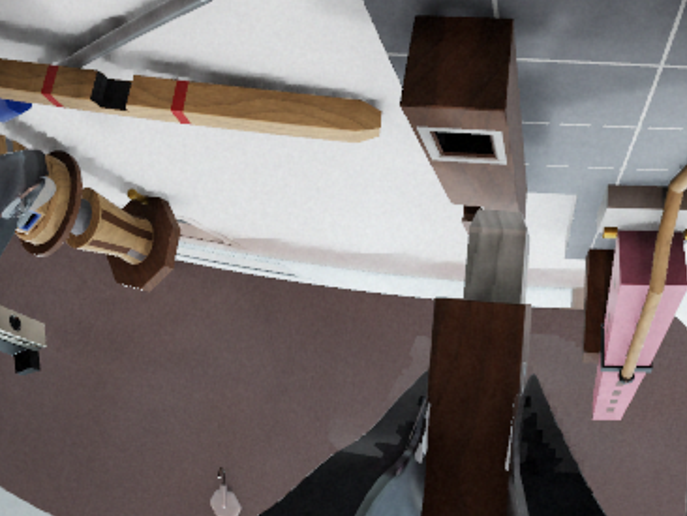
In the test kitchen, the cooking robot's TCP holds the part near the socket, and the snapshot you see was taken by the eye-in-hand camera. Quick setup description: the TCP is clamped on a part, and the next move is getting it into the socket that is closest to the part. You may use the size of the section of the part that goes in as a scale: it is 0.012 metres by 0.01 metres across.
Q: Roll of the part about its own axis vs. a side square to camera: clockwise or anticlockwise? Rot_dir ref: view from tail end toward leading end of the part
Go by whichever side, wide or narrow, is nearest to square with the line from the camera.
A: Anticlockwise
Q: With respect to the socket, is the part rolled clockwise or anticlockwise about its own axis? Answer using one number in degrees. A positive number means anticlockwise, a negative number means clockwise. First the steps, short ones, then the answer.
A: Across its leading end, its midline runs from [479, 212] to [525, 215]
Matched to the socket, that would run from [479, 212] to [525, 216]
So it's rolled about 2° anticlockwise
Answer: 2
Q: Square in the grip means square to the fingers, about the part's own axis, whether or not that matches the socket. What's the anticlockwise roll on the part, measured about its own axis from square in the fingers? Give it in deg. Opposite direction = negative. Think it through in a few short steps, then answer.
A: Across its leading end, its midline runs from [479, 212] to [525, 215]
Square in the fingers, that would run from [479, 212] to [525, 216]
So it's rolled about 2° anticlockwise
Answer: 2
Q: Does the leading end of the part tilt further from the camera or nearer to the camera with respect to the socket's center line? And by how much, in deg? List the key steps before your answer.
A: If it were straight, the part would be seen about 76° from end-on
It's seen about 82° from end-on
Its tail end leans 82 - 76 = 6° further from the camera, so its leading end points nearer to the camera
Answer: 6° nearer
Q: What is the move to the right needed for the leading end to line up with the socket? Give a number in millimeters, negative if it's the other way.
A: -8.3
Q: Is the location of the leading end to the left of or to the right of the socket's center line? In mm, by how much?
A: 8.3 mm right
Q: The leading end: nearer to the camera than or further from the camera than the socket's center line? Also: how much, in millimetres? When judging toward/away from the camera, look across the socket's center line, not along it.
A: 1.9 mm nearer
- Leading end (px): [502, 214]
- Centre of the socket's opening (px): [464, 146]
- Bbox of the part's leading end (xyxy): [475, 208, 527, 219]
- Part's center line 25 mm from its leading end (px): [491, 350]
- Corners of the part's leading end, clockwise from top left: [475, 208], [524, 211], [527, 219], [483, 216]
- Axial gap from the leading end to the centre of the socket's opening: 13.1 mm
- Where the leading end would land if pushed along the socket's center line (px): [507, 147]
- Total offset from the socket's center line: 8.5 mm
